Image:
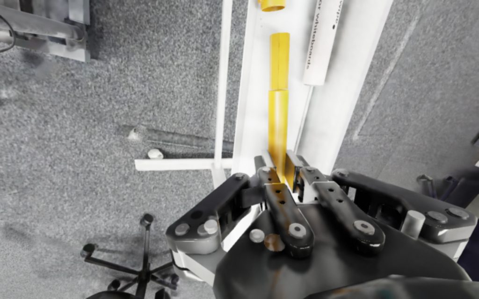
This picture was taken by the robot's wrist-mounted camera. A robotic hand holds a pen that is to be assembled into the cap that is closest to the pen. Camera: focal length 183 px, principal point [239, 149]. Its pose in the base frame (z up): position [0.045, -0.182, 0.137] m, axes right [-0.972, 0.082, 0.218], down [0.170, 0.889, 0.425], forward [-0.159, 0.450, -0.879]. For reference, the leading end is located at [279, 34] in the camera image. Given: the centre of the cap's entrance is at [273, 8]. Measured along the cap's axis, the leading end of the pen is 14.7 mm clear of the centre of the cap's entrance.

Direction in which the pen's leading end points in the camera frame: [-0.05, -0.93, -0.36]
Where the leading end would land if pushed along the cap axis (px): [280, 8]
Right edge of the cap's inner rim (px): [285, 7]
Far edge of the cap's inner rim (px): [273, 11]

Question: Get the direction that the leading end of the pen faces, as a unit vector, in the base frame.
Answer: [-0.05, -0.99, -0.09]
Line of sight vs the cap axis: 80 degrees

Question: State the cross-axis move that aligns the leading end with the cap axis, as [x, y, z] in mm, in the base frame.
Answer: [4.6, 0.0, -0.3]

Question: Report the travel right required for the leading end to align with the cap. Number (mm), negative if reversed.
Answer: -4.3

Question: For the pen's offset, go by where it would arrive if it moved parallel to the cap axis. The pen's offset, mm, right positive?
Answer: 4.3 mm

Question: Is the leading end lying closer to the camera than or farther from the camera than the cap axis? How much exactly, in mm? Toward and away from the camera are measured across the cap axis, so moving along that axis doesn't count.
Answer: Can't tell exactly from this view: somewhere between 5.0 mm closer and 8.0 mm farther. I'd look again from closer, or from another side.

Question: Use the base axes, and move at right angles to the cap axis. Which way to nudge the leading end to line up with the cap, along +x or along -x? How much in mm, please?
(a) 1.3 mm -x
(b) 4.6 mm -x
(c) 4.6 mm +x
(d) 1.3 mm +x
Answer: c
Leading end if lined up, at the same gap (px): [273, 35]
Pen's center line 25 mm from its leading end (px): [278, 73]

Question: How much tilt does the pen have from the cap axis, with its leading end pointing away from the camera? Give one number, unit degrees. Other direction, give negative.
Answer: 6

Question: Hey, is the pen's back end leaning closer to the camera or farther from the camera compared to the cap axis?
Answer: Closer
